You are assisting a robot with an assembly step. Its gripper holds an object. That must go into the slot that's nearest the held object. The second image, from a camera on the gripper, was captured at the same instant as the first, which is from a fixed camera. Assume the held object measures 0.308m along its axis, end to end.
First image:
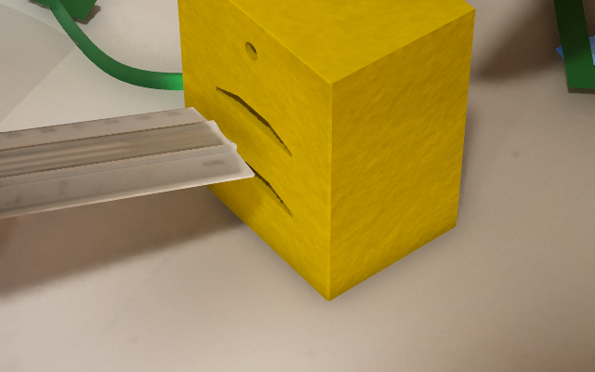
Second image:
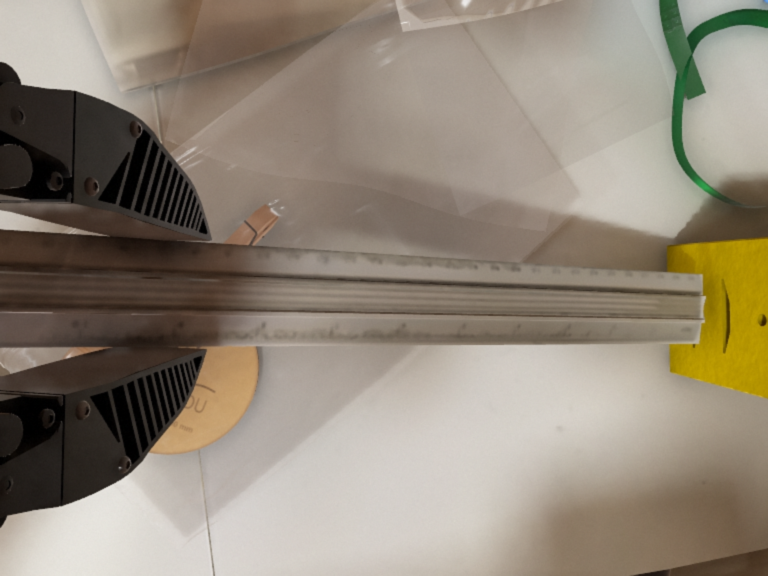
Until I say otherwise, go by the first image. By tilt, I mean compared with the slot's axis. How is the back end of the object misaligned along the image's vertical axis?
Tilted up

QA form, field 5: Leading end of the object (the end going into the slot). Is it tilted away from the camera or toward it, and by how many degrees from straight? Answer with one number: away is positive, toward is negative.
11°

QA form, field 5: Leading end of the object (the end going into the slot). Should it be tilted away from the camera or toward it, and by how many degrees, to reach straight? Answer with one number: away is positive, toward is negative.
-11°

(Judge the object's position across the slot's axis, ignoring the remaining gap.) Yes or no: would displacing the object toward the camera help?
Yes

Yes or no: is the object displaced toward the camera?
No

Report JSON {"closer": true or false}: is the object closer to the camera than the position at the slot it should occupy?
{"closer": false}

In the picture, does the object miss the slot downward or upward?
It misses downward in the picture.

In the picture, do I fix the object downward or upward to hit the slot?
Fix it upward in the picture.

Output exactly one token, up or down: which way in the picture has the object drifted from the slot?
down
